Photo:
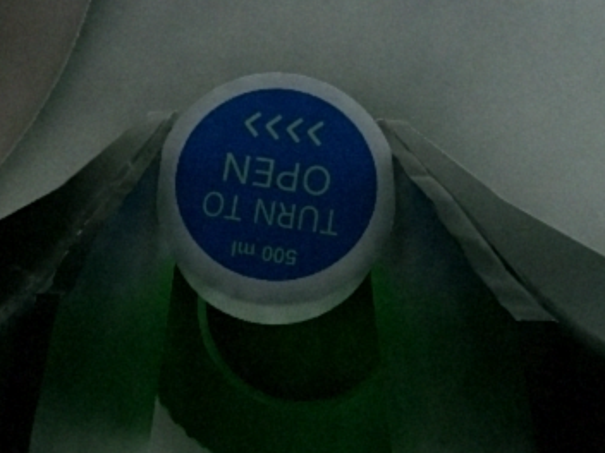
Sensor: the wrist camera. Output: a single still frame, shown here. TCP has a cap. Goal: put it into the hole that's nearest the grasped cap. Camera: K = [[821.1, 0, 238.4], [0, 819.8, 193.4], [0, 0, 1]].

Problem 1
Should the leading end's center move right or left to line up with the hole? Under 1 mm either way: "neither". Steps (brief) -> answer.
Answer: Leading end at [274, 216], hole at [299, 305]
Gap along the axis ≈ 14.0 mm
Pushed straight in, it lands at [278, 222]
Its miss has a component of 20.8 px left
Scale that way ≈ 6.42 px/mm
Offset = 20.8 / 6.42 = 3.2 mm
Answer: Right
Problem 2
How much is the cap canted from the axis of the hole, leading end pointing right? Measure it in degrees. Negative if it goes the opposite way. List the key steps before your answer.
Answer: Leading end at [274, 216]
10 mm back along its center line: [275, 196]
If it were straight, that would be at [270, 210]
The difference has a component of 5.0 px right
At about 7.8 px/mm, that's 5.0 / 7.8 = 0.6 mm
Its back end leans asin(0.6 / 10) = 3° that way, so its leading end points left
Answer: -3
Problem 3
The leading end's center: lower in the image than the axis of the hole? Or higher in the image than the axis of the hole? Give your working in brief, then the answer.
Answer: Leading end at [274, 216], hole at [299, 305]
Gap along the axis ≈ 14.0 mm
Pushed straight in, it lands at [278, 222]
Its miss has a component of 83.7 px up in the image
Scale that way ≈ 6.42 px/mm
Offset = 83.7 / 6.42 = 13.0 mm
Answer: Higher
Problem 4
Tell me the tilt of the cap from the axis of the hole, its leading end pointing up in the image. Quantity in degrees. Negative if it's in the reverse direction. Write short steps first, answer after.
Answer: Leading end at [274, 216]
10 mm back along its center line: [275, 196]
If it were straight, that would be at [270, 210]
The difference has a component of 14.6 px up in the image
At about 7.76 px/mm, that's 14.6 / 7.76 = 1.9 mm
Its back end leans asin(1.9 / 10) = 11° that way, so its leading end points down in the image
Answer: -11
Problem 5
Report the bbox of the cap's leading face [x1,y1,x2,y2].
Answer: [166, 115, 382, 323]
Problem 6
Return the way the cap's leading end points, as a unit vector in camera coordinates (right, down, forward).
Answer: [0.03, 0.28, 0.96]
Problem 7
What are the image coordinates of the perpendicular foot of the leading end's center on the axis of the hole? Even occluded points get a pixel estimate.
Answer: [297, 309]
